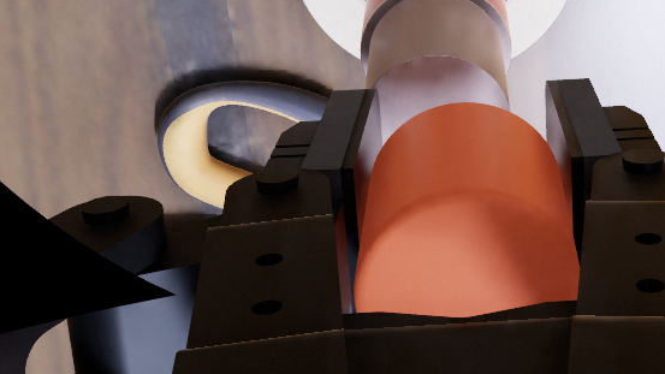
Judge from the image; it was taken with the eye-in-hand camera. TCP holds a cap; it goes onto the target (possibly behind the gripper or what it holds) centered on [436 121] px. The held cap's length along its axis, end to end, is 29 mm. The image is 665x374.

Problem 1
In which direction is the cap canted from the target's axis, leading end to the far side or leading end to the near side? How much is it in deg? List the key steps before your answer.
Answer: If it were straight, the cap would be seen about 35° from end-on
It's seen about 25° from end-on
Its back end leans 35 - 25 = 10° to the near side, so its leading end points to the far side
Answer: 10 degrees to the far side

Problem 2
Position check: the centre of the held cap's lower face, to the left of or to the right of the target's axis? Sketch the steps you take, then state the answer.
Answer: Leading end at [465, 191], target at [436, 121]
Gap along the axis ≈ 23.0 mm
Pushed straight on, it lands at [462, 109]
Its miss has a component of 25.6 px right
Scale that way ≈ 6.27 px/mm
Offset = 25.6 / 6.27 = 4.1 mm
Answer: right

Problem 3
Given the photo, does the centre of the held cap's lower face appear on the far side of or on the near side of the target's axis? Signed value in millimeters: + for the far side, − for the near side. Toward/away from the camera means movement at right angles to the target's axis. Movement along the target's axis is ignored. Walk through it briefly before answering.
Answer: Leading end at [465, 191], target at [436, 121]
Gap along the axis ≈ 23.0 mm
Pushed straight on, it lands at [462, 109]
Its miss has a component of 11.2 px to the near side
Scale that way ≈ 5.4 px/mm
Offset = 11.2 / 5.4 = 2.1 mm
Answer: -2.1

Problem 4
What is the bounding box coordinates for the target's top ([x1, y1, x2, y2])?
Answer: [361, 54, 511, 184]

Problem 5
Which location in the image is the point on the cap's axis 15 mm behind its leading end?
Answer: [467, 242]

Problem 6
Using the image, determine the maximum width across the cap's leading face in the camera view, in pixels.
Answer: 192

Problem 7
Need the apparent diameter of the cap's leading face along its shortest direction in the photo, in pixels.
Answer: 174

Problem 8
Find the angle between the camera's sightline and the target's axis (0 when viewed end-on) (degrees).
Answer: 31

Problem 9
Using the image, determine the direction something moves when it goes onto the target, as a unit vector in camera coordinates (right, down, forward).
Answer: [-0.07, -0.45, 0.89]

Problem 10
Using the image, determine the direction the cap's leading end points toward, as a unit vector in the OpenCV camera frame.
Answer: [-0.06, -0.29, 0.95]
